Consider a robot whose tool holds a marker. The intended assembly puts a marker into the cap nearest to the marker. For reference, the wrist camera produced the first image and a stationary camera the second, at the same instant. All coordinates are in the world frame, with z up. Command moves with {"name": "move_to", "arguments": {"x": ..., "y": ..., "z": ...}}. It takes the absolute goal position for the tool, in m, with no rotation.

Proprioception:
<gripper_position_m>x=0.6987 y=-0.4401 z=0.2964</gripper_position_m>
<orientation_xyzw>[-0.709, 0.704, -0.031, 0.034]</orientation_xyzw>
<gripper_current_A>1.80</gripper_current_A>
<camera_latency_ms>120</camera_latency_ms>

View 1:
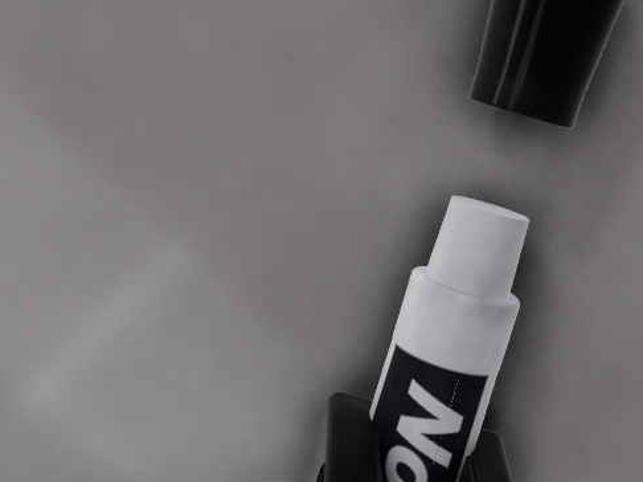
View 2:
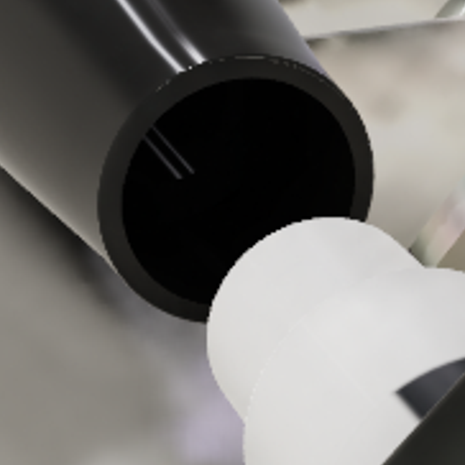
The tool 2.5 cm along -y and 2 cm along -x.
{"name": "move_to", "arguments": {"x": 0.6787, "y": -0.4651, "z": 0.2964}}
